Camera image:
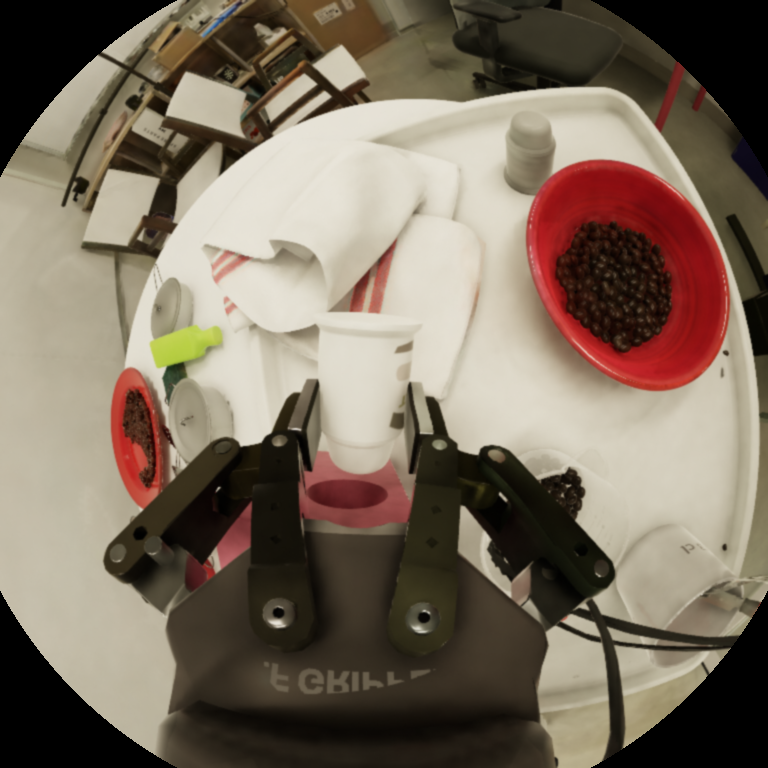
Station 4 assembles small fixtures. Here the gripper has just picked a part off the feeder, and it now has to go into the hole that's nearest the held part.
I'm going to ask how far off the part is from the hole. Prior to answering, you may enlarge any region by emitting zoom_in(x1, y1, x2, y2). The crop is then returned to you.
zoom_in(140, 240, 470, 570)
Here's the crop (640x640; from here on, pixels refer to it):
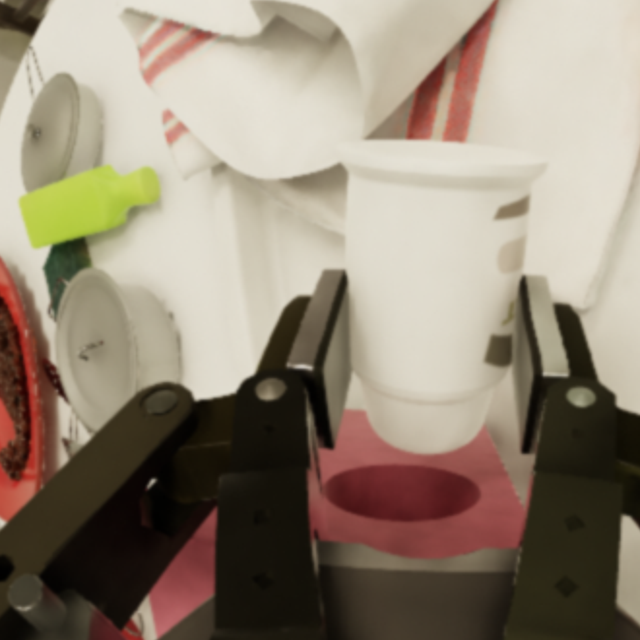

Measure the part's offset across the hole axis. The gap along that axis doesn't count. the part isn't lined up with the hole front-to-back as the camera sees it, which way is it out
forward, toward the camera

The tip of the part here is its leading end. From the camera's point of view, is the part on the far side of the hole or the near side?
The near side

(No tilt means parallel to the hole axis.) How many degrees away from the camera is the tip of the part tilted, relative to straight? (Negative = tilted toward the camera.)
17.6°

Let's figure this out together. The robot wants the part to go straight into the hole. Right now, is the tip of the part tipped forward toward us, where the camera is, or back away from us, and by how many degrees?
Back away from us, 17.6 degrees.
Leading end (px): (425, 432)
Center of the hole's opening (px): (401, 489)
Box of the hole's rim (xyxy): [323, 464, 480, 521]
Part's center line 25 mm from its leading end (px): (429, 344)
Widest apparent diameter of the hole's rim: 157 px
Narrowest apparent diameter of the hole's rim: 57 px
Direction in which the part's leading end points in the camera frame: [-0.08, 0.95, 0.31]
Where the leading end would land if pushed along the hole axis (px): (423, 495)
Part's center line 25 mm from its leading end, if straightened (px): (428, 335)
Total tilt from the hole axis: 17.6°
